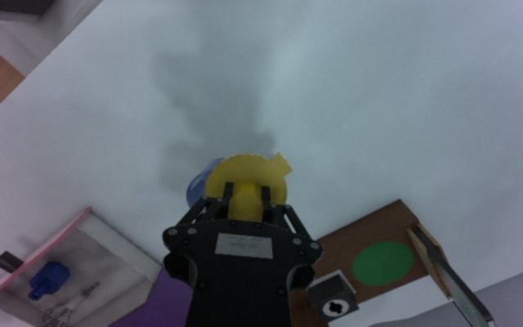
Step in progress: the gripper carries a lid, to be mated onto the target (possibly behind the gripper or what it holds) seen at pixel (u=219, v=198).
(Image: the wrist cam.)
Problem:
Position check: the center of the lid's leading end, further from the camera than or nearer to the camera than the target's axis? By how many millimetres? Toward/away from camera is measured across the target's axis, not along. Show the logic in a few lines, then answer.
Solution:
Leading end at (246, 189), target at (219, 198)
Gap along the axis ≈ 28.5 mm
Pushed straight on, it lands at (247, 173)
Its miss has a component of 28.6 px nearer to the camera
Scale that way ≈ 0.85 px/mm
Offset = 28.6 / 0.85 = 33.6 mm
=> Nearer, 33.6 mm
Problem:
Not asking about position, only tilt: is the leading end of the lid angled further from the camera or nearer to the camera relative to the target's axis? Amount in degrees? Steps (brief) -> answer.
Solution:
Leading end at (246, 189)
30 mm back along its center line: (245, 203)
If it were straight, that would be at (245, 209)
The difference has a component of 5.7 px nearer to the camera
At about 1.08 px/mm, that's 5.7 / 1.08 = 5.3 mm
Its tail end leans asin(5.3 / 30) = 10° that way, so its leading end points further from the camera
=> Further, 10°
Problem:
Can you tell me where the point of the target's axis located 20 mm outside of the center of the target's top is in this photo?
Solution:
(216, 210)
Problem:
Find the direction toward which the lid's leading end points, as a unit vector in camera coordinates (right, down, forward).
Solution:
[-0.04, -0.27, 0.96]
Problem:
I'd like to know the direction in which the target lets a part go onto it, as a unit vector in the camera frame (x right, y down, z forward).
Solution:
[-0.02, -0.43, 0.90]
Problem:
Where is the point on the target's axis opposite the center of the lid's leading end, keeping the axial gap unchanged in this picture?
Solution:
(215, 216)
